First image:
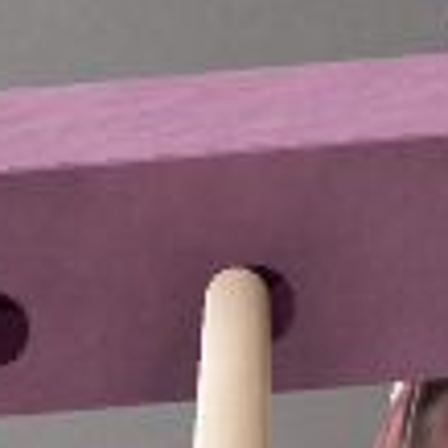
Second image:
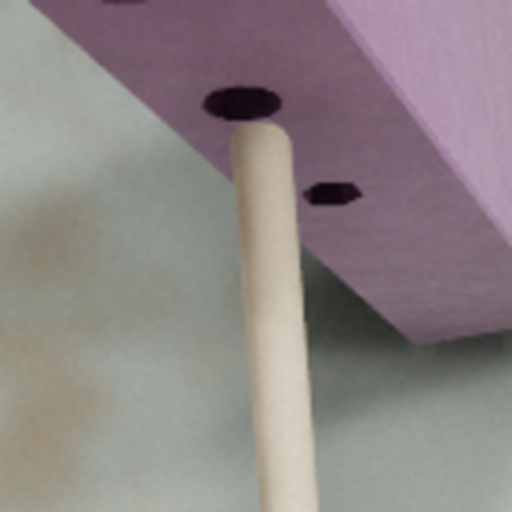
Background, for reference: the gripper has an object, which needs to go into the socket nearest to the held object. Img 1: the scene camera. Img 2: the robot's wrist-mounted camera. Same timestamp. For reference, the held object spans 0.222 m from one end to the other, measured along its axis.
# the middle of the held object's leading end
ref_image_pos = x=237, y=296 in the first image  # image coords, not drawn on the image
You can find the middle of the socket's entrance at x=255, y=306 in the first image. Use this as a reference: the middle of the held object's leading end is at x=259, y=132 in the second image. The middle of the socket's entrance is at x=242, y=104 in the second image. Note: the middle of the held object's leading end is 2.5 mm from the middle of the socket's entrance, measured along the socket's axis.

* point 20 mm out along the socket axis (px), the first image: x=259, y=403
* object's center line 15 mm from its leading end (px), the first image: x=236, y=365
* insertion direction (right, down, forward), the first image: [-0.05, -0.39, 0.92]
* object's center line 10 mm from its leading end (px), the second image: x=274, y=287
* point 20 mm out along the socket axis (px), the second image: x=270, y=408
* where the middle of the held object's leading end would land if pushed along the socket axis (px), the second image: x=256, y=93
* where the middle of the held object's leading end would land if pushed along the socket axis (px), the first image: x=237, y=286
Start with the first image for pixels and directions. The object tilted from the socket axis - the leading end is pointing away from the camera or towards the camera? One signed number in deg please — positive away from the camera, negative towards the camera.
1
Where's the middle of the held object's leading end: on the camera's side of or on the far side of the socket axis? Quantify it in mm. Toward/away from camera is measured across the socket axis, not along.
1.4 mm to the camera's side
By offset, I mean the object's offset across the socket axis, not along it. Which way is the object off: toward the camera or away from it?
Toward the camera, 1.4 mm.
